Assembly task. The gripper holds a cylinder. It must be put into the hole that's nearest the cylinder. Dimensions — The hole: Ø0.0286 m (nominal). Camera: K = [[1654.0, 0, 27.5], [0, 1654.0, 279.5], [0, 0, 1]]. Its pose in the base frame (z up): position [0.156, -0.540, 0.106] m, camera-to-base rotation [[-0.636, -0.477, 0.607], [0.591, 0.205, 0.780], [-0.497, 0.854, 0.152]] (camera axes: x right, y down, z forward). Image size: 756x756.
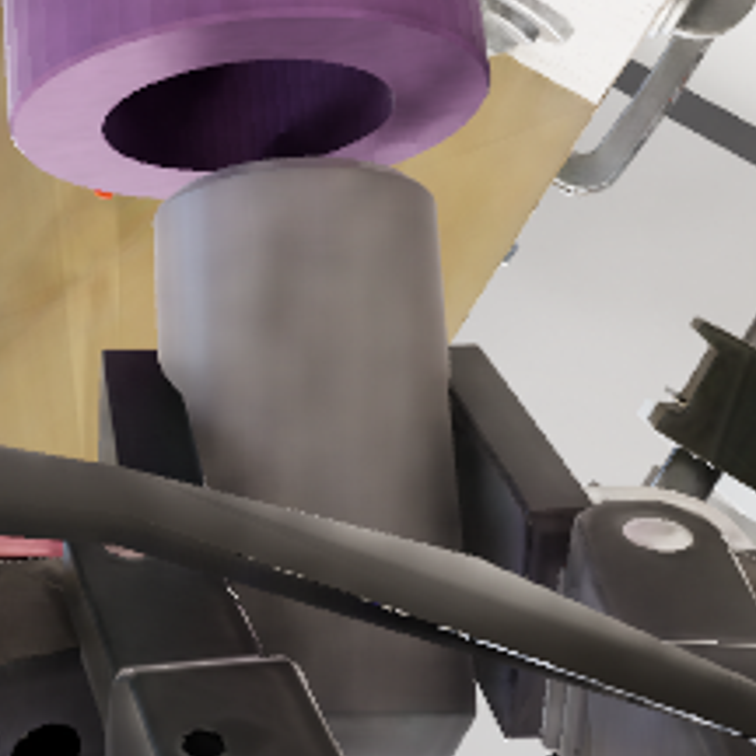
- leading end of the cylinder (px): (291, 196)
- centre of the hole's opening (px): (246, 119)
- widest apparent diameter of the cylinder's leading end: 275 px
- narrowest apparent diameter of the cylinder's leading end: 83 px
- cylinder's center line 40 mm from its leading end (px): (315, 604)
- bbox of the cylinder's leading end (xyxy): [156, 150, 430, 235]
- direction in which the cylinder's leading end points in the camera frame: [-0.01, -0.96, 0.26]
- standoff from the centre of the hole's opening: 6.7 mm
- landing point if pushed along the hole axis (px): (285, 133)

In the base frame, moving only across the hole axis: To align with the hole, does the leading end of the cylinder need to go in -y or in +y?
-y

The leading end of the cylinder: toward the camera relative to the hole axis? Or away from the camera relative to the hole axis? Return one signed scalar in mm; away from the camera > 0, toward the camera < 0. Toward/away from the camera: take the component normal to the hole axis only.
4.8

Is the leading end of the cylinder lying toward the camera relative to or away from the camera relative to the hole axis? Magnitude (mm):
away, 4.8 mm

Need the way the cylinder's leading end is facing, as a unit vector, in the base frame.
[0.63, 0.00, -0.78]

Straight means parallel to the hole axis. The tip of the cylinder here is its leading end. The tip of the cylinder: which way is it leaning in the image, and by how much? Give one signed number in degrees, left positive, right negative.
-2°

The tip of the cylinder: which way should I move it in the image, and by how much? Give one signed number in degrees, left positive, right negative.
2°

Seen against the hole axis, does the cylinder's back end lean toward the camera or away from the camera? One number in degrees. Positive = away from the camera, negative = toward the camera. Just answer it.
1
